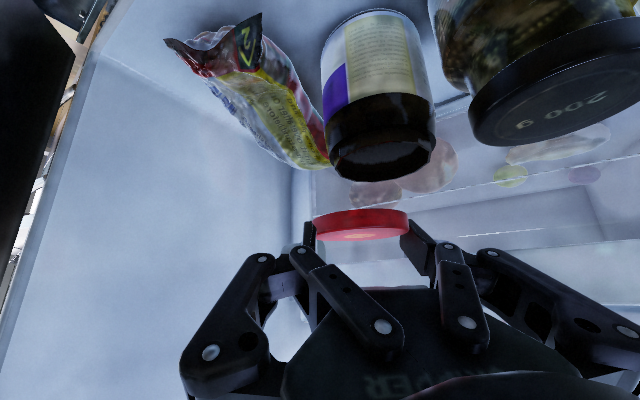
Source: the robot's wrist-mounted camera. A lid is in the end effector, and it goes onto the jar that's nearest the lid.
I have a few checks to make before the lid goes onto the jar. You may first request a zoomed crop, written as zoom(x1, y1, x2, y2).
zoom(260, 40, 530, 310)
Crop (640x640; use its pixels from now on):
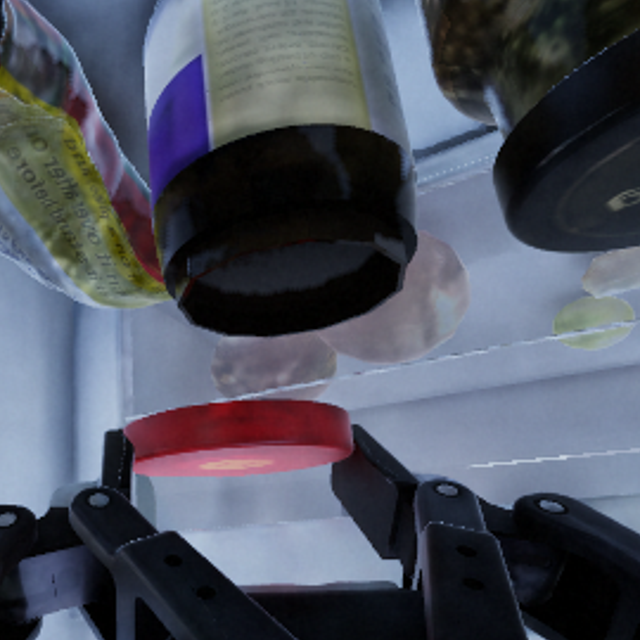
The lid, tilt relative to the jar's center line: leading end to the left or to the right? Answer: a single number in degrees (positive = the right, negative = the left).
0
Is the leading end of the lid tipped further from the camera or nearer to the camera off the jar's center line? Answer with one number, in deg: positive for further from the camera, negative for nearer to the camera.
-1
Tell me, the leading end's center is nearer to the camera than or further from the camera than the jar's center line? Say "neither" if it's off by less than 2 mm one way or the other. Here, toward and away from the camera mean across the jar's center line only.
further
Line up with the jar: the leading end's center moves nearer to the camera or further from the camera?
nearer
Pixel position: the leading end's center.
[232, 426]
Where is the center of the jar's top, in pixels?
[287, 297]
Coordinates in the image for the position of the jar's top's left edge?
[178, 311]
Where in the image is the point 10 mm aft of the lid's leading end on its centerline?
[235, 461]
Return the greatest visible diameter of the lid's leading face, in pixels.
228 px
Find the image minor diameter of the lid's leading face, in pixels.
44 px
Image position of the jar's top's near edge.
[290, 240]
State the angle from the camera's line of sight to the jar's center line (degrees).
66°
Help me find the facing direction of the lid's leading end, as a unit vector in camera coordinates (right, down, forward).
[-0.04, -0.96, 0.28]
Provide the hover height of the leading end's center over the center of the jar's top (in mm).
28.0 mm
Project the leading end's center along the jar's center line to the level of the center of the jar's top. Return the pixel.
[224, 335]
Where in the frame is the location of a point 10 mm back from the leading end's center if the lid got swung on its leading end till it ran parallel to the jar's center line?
[235, 461]
